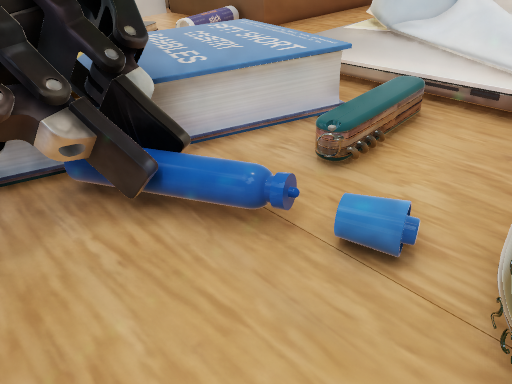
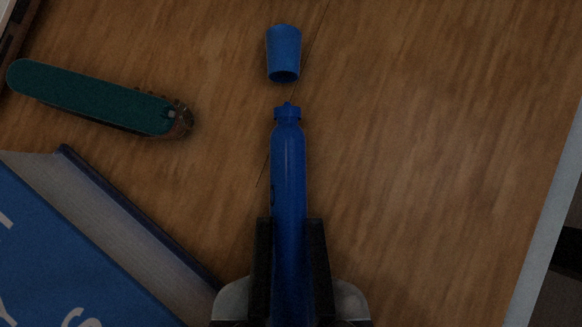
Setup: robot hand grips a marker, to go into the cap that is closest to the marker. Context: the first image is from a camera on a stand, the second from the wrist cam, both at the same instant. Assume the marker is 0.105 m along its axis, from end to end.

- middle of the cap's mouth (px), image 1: (340, 214)
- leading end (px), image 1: (299, 193)
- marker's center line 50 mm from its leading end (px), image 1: (180, 175)
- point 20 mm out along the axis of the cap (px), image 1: (286, 202)
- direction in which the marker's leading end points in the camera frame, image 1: [0.89, 0.14, -0.43]
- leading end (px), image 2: (287, 101)
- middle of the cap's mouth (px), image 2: (283, 77)
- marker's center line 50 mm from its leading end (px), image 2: (288, 209)
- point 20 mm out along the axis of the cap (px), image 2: (283, 117)
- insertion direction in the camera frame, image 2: [0.01, -1.00, 0.06]
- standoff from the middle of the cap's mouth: 14.1 mm
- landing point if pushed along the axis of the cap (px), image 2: (287, 71)
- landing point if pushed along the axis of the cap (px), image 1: (339, 202)
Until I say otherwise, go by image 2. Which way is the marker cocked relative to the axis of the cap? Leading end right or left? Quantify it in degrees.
left, 1°
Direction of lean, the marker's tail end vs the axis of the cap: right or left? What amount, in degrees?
right, 1°
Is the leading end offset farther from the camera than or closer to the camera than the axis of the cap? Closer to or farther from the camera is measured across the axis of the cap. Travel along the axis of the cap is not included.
closer
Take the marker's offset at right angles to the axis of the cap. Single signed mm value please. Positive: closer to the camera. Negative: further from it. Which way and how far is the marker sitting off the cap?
6.7
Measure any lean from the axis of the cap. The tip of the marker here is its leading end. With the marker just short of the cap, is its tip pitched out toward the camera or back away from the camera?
Out toward the camera
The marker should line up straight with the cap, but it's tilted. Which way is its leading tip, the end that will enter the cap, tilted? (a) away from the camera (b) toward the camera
b
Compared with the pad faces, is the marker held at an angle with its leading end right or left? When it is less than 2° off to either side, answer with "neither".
neither
